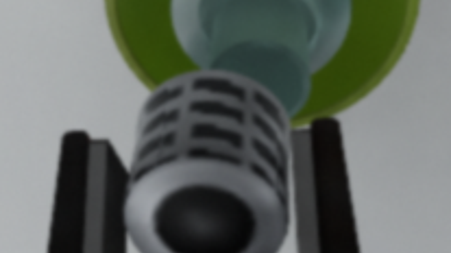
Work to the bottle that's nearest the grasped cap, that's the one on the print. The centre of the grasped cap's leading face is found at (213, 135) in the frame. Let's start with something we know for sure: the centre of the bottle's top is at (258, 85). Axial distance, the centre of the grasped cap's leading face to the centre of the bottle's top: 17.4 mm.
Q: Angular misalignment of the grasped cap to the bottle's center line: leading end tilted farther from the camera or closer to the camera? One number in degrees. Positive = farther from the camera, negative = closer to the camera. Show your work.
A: Leading end at (213, 135)
20 mm back along its center line: (205, 211)
If it were straight, that would be at (206, 211)
The difference has a component of 0.8 px closer to the camera
At about 4.89 px/mm, that's 0.8 / 4.89 = 0.2 mm
Its tail end leans asin(0.2 / 20) = 1° that way, so its leading end points farther from the camera
Answer: 1
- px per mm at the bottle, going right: 5.2
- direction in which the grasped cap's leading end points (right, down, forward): [0.14, -0.50, 0.85]
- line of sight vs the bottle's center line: 33°
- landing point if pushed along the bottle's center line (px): (217, 82)
